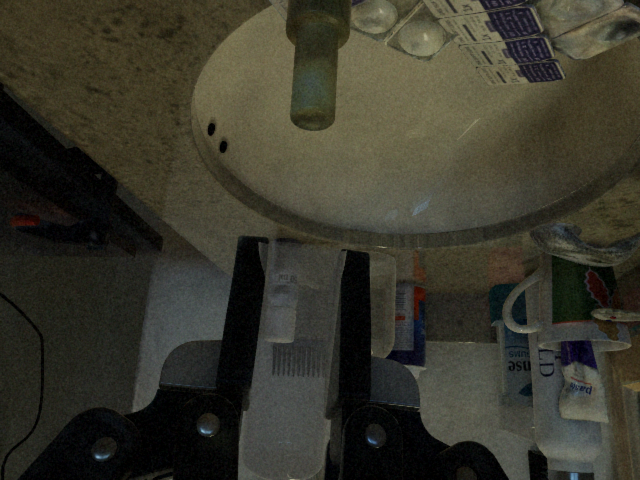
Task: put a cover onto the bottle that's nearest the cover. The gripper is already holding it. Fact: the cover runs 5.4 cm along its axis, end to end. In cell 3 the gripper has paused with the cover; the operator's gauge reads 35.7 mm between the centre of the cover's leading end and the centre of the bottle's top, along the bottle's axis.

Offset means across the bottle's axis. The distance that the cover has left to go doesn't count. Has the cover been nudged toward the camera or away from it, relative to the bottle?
Toward it

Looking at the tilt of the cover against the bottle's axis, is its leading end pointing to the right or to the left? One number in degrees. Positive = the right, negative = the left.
2

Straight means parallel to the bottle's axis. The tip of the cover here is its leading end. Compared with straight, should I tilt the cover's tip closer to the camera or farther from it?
Farther from the camera.
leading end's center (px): (302, 245)
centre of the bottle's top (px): (312, 121)
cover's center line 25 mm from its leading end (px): (292, 348)
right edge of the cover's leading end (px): (346, 250)
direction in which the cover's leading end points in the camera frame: [0.10, -0.99, -0.04]
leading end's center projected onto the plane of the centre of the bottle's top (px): (312, 116)
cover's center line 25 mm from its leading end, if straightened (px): (295, 350)
